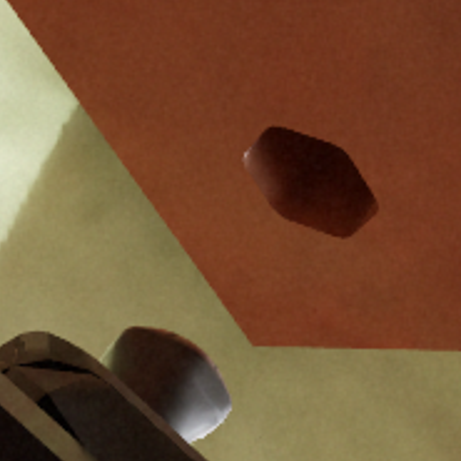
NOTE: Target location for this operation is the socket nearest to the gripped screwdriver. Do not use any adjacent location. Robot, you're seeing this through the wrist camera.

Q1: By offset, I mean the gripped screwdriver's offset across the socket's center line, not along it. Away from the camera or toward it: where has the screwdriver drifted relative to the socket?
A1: Away from it

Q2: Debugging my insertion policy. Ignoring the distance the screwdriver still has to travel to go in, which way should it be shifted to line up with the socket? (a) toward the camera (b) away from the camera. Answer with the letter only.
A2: a
